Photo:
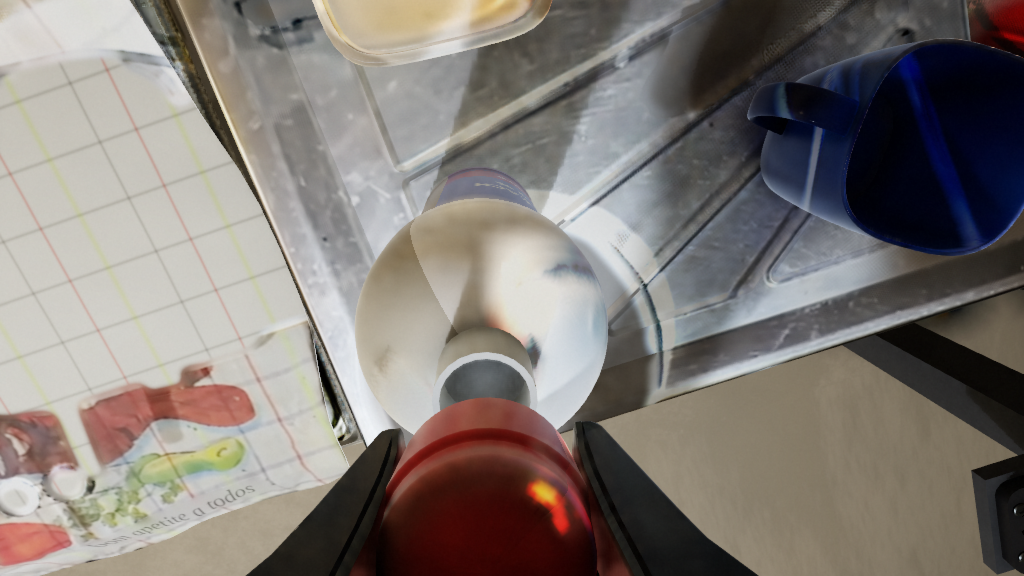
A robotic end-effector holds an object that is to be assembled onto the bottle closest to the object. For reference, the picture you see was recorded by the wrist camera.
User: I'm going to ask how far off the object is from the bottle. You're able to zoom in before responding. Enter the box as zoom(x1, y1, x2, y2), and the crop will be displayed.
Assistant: zoom(300, 176, 700, 576)
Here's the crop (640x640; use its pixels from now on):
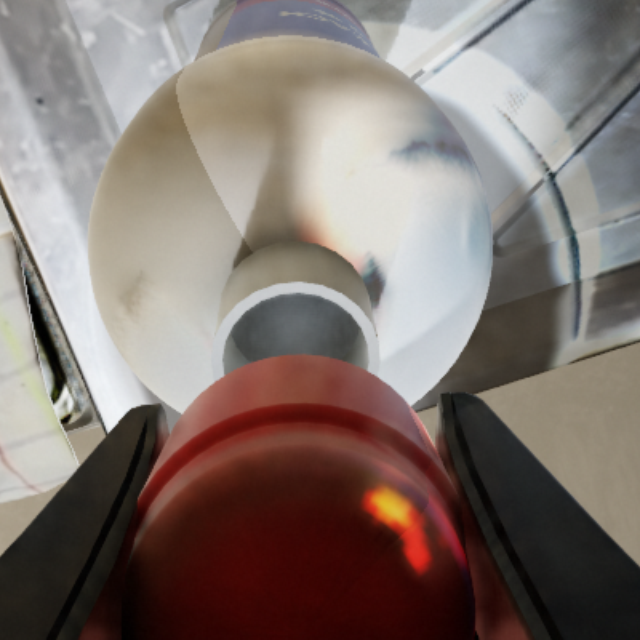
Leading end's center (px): [299, 491]
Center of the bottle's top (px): [296, 360]
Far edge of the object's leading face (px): [302, 630]
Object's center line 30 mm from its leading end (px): [299, 635]
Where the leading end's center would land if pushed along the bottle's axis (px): [295, 348]
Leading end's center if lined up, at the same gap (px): [299, 506]
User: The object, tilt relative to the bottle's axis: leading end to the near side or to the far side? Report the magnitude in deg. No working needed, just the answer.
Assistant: Far side, 15°
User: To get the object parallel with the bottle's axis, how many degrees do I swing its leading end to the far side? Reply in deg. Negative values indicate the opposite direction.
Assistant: -15
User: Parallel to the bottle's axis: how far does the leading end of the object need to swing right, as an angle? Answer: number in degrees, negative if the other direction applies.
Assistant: 0
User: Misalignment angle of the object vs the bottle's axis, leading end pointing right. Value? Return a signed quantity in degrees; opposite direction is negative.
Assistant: 0
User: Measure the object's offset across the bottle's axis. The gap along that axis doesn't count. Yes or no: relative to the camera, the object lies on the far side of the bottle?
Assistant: No
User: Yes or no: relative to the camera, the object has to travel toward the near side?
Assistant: No
